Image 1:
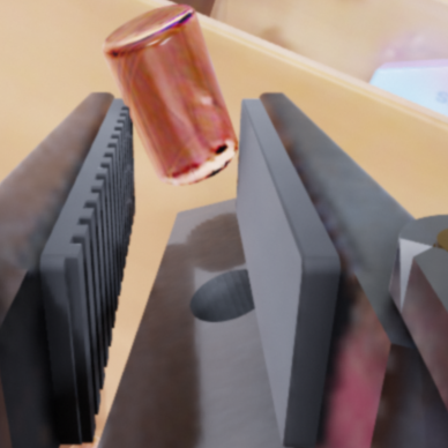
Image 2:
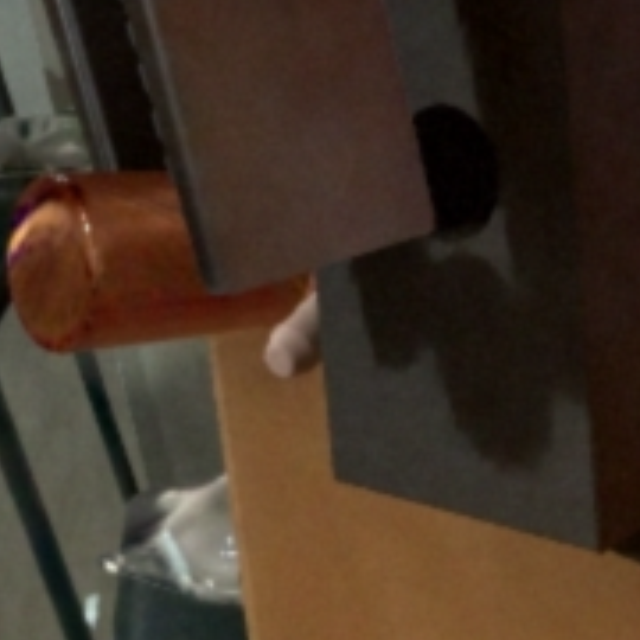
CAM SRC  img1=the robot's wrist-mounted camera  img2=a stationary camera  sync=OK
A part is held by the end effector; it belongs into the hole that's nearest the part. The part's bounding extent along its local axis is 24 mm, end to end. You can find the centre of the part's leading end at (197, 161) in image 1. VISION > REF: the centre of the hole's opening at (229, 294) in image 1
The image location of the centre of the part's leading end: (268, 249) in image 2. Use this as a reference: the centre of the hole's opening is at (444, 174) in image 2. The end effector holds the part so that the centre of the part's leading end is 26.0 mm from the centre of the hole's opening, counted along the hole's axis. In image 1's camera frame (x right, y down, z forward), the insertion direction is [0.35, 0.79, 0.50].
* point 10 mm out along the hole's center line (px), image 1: (213, 251)
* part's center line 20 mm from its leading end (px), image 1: (156, 53)
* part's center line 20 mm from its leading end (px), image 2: (92, 260)
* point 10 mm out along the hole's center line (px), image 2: (386, 186)
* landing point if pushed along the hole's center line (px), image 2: (435, 209)
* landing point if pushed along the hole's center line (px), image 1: (240, 280)

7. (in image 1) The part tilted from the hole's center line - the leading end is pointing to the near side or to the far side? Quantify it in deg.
far side, 7.7°

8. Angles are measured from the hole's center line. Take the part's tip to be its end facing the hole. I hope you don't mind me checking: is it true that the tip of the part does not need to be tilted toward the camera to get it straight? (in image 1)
No

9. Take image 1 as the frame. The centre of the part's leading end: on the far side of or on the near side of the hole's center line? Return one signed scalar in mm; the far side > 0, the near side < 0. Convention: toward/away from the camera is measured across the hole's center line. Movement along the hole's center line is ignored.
3.5

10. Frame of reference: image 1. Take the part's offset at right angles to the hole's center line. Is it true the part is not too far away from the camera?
No

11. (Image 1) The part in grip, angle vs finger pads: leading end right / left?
right

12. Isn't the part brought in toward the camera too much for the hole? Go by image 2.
No

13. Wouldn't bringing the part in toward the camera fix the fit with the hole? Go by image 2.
Yes
